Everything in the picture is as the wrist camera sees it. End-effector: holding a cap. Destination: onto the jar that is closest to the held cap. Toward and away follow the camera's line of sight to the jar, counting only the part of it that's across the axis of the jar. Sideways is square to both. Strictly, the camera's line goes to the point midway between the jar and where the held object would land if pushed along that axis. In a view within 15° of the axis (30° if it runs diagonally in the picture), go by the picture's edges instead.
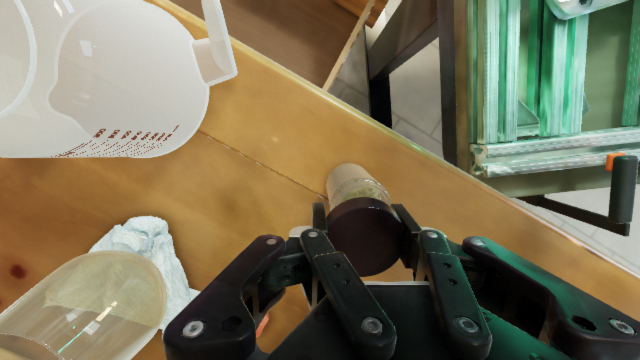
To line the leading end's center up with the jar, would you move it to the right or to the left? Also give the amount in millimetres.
6.5 mm right

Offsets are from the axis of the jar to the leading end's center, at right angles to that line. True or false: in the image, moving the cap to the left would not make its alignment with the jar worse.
False

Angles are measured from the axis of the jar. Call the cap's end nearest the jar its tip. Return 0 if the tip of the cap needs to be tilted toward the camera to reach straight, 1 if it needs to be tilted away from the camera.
1

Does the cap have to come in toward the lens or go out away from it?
in

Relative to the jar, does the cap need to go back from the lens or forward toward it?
Forward toward the lens, 1.4 mm.

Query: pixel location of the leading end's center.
x=360, y=231

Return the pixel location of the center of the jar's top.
x=364, y=213

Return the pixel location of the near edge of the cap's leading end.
x=344, y=200

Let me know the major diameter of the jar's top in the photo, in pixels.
61

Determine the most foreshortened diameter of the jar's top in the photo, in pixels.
57

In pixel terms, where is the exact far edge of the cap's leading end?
x=375, y=260

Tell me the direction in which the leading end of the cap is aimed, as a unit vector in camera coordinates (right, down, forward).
[-0.03, -0.37, 0.93]

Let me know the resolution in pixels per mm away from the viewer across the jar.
1.5

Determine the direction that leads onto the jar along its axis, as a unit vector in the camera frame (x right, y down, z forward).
[-0.02, -0.19, 0.98]

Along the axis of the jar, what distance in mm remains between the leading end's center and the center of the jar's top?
20.0 mm
